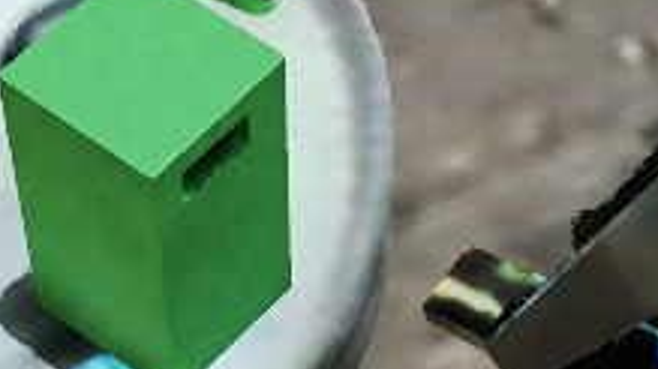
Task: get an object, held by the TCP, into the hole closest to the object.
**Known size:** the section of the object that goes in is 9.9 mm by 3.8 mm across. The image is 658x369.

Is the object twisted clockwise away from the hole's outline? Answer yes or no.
No
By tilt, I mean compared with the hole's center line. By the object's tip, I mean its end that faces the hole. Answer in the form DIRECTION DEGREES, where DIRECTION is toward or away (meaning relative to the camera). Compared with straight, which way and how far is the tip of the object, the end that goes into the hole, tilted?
away 7
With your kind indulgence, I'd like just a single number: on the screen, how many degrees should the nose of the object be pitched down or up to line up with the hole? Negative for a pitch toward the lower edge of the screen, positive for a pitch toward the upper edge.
+6°
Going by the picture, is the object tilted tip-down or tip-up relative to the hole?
tip-down
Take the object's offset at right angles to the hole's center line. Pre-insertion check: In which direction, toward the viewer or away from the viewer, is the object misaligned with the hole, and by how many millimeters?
Away from the viewer, 4.7 mm
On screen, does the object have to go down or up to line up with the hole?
Down
